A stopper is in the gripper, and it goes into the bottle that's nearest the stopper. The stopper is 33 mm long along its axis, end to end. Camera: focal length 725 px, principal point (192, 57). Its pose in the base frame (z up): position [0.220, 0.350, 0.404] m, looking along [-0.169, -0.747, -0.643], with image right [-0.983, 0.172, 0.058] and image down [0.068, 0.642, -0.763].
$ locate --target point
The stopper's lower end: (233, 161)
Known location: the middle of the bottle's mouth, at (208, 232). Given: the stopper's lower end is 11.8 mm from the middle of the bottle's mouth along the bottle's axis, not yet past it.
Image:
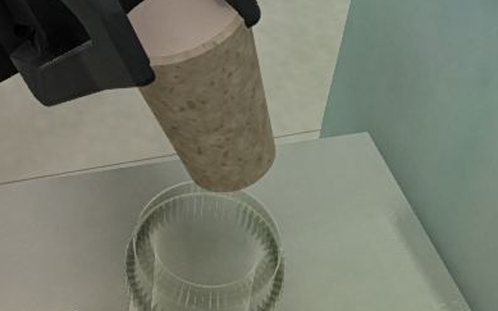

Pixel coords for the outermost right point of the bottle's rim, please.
(266, 241)

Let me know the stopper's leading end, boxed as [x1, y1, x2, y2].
[190, 130, 277, 196]

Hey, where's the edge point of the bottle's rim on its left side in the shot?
(150, 224)

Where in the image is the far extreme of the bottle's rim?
(214, 187)

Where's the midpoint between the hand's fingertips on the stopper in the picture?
(185, 16)

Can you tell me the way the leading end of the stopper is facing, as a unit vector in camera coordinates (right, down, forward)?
[0.30, 0.78, 0.55]

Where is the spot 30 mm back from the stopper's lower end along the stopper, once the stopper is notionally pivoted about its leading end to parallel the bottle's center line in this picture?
(251, 36)

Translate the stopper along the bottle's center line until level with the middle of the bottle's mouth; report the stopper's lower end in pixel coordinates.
(227, 201)

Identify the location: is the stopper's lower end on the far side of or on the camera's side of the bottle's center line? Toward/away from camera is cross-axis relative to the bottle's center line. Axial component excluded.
far side

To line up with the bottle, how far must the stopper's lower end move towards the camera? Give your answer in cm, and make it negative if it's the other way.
+0.80

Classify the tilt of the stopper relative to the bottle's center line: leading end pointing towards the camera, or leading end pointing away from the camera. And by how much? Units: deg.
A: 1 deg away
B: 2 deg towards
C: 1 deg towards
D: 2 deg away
B

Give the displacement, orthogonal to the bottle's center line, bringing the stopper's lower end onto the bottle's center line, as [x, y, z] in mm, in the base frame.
[5.2, 6.8, 0.0]

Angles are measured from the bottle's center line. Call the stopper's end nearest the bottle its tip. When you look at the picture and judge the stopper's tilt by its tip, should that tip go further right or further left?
The tip should go further left.

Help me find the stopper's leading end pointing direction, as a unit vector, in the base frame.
[-0.34, 0.15, -0.93]

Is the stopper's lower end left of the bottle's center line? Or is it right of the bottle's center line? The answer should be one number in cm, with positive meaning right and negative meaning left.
+0.29

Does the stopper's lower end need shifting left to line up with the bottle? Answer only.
yes

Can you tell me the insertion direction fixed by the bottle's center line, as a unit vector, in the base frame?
[0.00, 0.00, -1.00]
